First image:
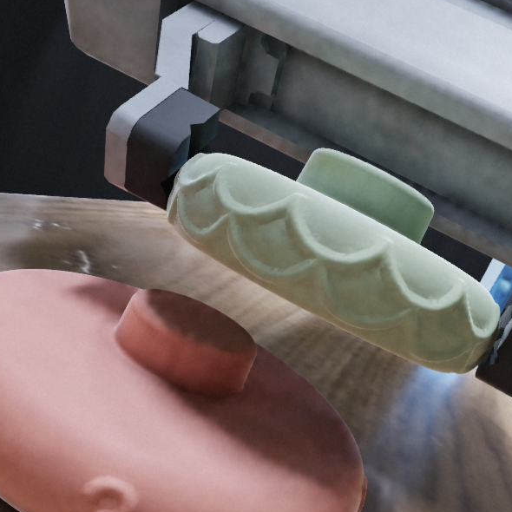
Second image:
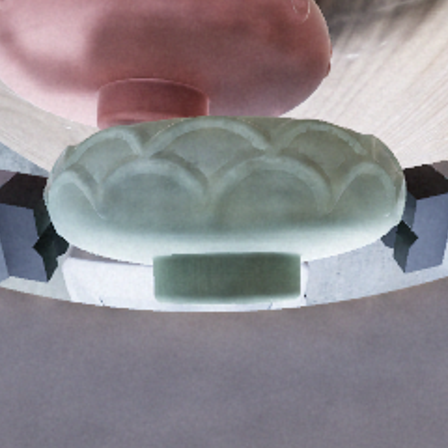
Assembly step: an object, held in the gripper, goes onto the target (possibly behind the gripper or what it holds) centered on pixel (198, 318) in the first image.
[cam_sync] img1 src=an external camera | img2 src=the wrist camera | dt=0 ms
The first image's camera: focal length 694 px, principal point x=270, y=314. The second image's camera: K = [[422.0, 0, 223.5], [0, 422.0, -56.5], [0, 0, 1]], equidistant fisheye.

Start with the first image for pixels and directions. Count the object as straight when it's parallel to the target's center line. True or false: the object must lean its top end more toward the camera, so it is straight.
True

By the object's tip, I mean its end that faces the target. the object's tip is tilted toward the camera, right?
yes

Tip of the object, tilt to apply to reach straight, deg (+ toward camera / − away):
-8°

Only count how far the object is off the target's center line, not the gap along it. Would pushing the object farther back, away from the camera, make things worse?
Yes

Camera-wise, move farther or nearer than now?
Nearer

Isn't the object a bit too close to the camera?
No

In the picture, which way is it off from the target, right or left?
right

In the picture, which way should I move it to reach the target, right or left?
left
